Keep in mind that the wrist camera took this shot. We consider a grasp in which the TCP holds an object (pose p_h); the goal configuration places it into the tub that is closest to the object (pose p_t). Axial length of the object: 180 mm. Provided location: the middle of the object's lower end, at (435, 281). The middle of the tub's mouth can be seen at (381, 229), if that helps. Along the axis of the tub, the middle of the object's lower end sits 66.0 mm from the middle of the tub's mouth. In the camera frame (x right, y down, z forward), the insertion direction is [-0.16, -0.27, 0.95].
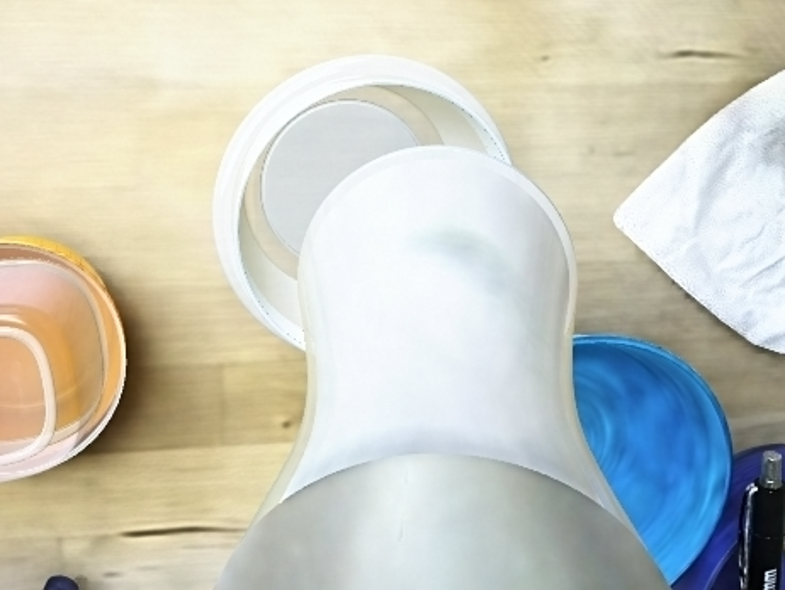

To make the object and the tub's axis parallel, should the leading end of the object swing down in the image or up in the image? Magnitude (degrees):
down, 1°
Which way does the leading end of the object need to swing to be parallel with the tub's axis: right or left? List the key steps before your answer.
Leading end at (435, 281)
50 mm back along its center line: (437, 369)
If it were straight, that would be at (505, 363)
The difference has a component of 65.7 px left
At about 5.51 px/mm, that's 65.7 / 5.51 = 11.9 mm
Its back end leans asin(11.9 / 50) = 14° that way, so its leading end points right
So: left
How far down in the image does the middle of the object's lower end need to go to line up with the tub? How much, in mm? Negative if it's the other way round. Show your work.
Leading end at (435, 281), tub at (381, 229)
Gap along the axis ≈ 66.0 mm
Pushed straight in, it lands at (379, 216)
Its miss has a component of 13.3 px up in the image
Scale that way ≈ 3.37 px/mm
Offset = 13.3 / 3.37 = 3.9 mm
So: 3.9
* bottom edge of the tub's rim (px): (380, 364)
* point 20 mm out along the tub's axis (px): (396, 247)
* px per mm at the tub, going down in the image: 3.4
